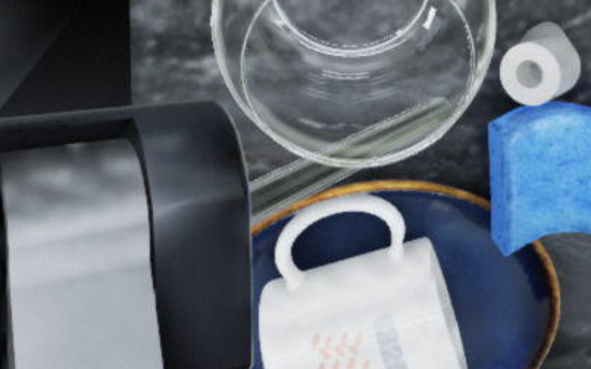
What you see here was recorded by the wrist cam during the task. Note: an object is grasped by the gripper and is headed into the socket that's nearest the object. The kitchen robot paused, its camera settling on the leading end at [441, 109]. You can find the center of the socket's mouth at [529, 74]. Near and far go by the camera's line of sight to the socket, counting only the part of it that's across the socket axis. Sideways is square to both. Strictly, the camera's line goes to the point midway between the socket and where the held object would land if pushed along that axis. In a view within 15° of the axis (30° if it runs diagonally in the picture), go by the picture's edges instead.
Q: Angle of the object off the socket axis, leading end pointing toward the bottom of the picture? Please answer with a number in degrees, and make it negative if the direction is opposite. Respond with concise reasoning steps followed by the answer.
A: Leading end at [441, 109]
50 mm back along its center line: [369, 145]
If it were straight, that would be at [367, 140]
The difference has a component of 5.6 px toward the bottom of the picture
At about 3.23 px/mm, that's 5.6 / 3.23 = 1.7 mm
Its back end leans asin(1.7 / 50) = 2° that way, so its leading end points toward the top of the picture
Answer: -2

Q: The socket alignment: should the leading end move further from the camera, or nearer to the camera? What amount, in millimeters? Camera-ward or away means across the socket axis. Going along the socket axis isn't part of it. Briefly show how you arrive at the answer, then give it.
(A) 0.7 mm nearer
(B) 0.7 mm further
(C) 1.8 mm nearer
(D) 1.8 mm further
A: Leading end at [441, 109], socket at [529, 74]
Gap along the axis ≈ 94.4 mm
Pushed straight in, it lands at [532, 72]
Its miss has a component of 3.6 px nearer to the camera
Scale that way ≈ 1.96 px/mm
Offset = 3.6 / 1.96 = 1.8 mm
Answer: D

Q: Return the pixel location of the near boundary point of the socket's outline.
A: [541, 69]

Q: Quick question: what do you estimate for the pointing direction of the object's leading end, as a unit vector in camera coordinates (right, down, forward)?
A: [0.52, -0.12, 0.85]

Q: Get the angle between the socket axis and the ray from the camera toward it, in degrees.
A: 23
